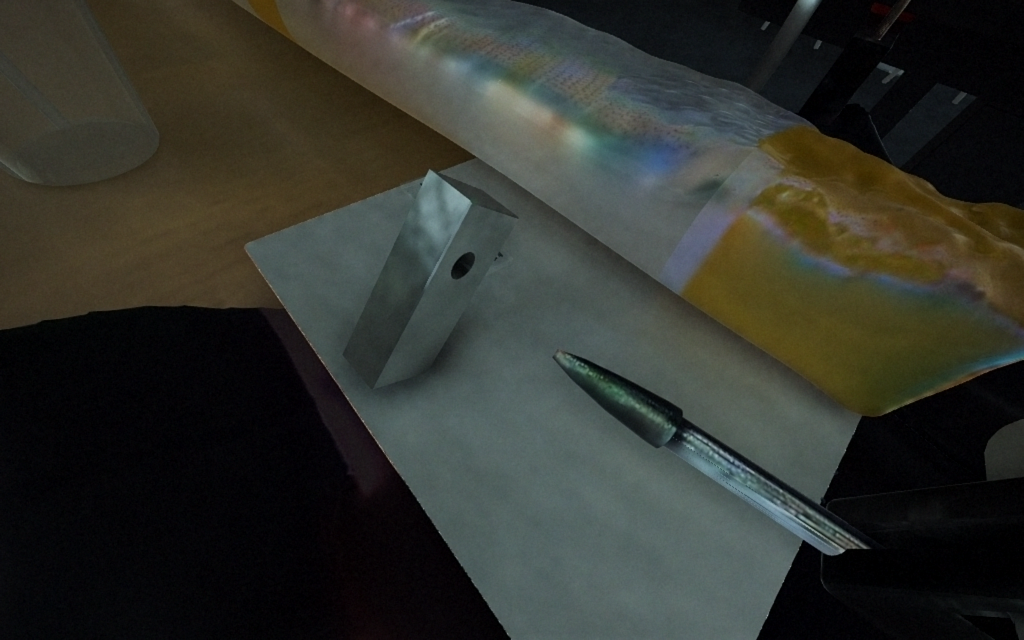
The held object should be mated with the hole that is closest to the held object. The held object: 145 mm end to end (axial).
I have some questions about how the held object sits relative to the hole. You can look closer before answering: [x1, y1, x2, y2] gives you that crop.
[390, 200, 660, 470]
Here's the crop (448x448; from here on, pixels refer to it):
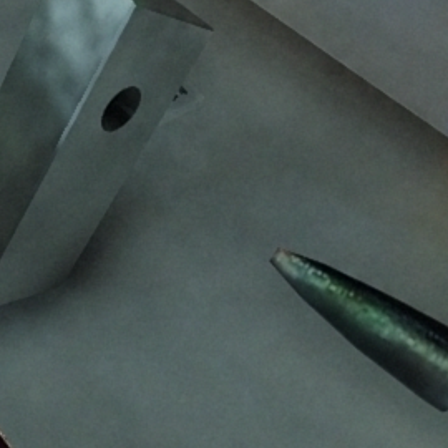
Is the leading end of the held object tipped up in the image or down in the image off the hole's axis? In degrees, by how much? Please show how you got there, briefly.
Leading end at (273, 254)
20 mm back along its center line: (400, 336)
If it were straight, that would be at (389, 356)
The difference has a component of 22.9 px up in the image
At about 7.61 px/mm, that's 22.9 / 7.61 = 3.0 mm
Its rear end leans asin(3.0 / 20) = 9° that way, so its leading end points down in the image
=> 9 deg down
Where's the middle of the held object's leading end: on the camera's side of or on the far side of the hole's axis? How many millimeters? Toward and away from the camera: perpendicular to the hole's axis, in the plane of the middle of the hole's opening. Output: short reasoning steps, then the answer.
Leading end at (273, 254), hole at (121, 109)
Gap along the axis ≈ 32.5 mm
Pushed straight in, it lands at (120, 118)
Its miss has a component of 5.1 px away from the camera
Scale that way ≈ 3.29 px/mm
Offset = 5.1 / 3.29 = 1.6 mm
=> 1.6 mm to the far side
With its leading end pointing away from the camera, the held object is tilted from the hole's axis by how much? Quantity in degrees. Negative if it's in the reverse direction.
-9
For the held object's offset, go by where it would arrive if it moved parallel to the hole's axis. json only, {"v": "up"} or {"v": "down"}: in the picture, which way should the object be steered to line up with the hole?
{"v": "up"}
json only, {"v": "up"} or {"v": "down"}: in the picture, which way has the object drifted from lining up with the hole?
{"v": "down"}
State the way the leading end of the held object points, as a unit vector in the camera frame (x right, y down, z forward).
[-0.83, -0.53, 0.17]
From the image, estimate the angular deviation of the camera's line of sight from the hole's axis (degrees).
59
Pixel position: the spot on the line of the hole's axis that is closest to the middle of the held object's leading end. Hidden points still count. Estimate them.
(277, 246)
